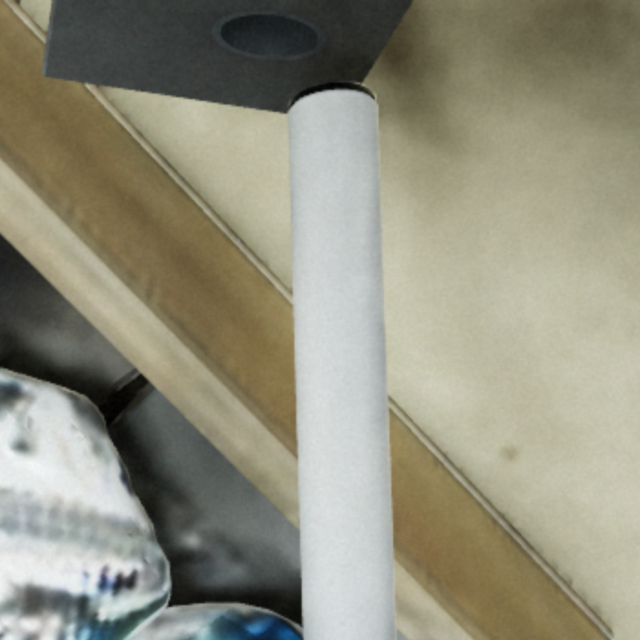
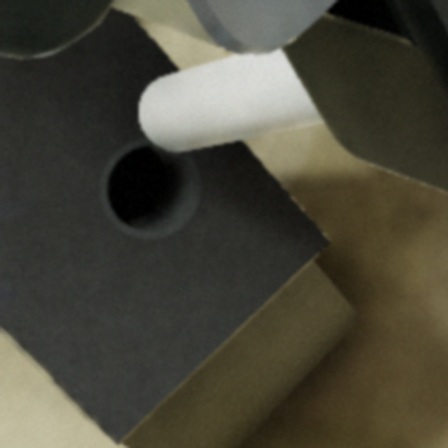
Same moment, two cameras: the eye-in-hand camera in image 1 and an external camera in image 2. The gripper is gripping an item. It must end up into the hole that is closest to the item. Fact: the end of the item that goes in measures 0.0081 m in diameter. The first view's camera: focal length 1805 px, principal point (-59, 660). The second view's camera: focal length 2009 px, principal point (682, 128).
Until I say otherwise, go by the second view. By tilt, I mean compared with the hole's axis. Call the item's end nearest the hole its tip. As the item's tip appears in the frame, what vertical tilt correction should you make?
Tip tilted up

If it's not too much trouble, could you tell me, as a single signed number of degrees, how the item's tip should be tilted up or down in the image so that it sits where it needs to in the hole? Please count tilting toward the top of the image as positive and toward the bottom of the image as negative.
+8°

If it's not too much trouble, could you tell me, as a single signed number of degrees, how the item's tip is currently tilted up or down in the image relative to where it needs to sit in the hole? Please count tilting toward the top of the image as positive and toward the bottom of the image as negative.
-8°

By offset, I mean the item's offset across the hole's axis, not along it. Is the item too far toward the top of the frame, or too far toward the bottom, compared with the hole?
Too far toward the top

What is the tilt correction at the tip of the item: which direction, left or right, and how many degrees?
Right, 6°

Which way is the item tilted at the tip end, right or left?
Left

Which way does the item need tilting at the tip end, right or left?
Right
